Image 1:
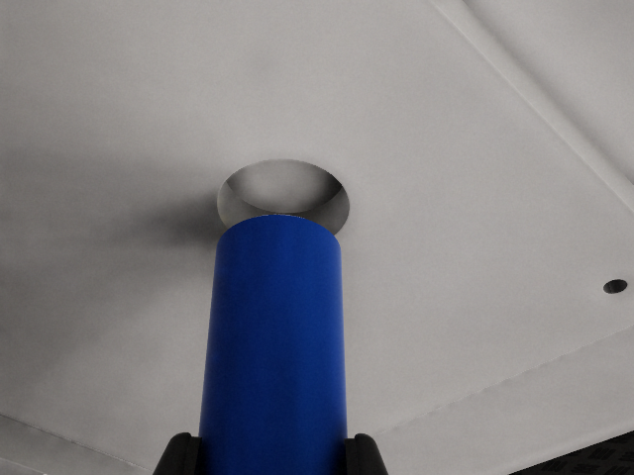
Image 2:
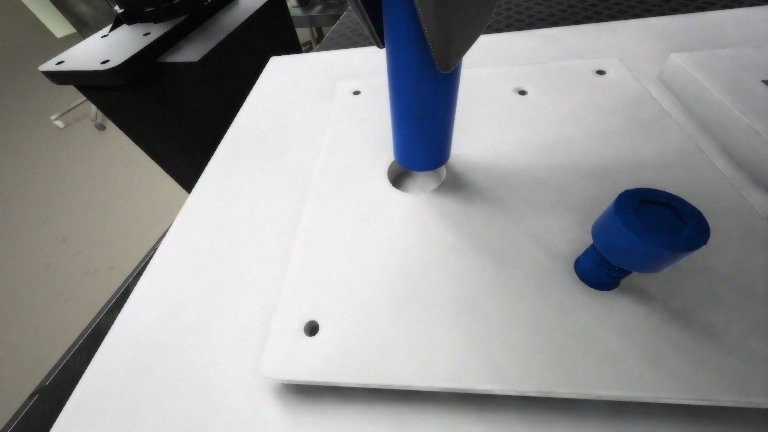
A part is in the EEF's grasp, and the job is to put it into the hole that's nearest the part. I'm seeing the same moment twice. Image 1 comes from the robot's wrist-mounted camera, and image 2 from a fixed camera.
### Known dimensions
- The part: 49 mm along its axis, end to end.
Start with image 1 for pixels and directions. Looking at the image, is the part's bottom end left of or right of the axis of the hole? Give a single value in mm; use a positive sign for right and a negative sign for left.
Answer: -0.3
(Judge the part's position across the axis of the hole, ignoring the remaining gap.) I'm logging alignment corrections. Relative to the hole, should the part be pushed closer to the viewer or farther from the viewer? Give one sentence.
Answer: It should be pushed closer to the viewer.
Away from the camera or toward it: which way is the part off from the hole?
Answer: away
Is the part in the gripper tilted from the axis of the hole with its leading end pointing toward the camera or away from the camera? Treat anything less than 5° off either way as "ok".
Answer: ok
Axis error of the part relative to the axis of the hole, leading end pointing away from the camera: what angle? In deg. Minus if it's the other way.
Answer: -3
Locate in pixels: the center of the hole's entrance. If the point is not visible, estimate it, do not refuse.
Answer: (283, 208)
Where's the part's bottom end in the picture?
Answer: (278, 252)
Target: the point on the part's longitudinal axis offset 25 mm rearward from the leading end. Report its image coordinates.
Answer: (273, 438)
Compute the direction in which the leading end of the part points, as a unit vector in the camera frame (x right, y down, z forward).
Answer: [-0.01, -0.78, 0.62]
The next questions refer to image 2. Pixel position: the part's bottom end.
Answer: (421, 153)
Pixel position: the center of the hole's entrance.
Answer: (416, 171)
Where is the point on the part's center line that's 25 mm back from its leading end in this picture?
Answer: (423, 59)
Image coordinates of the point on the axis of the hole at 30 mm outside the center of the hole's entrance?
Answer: (412, 69)
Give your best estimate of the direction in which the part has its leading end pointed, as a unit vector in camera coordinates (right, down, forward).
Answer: [0.09, 0.61, 0.78]
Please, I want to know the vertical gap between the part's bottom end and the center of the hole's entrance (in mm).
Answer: 5.8 mm
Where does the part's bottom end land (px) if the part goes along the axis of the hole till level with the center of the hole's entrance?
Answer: (421, 168)
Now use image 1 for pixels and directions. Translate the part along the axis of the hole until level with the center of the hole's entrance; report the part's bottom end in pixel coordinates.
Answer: (280, 218)
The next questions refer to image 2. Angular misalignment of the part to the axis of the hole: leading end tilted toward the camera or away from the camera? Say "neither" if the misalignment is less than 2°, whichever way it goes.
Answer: Toward
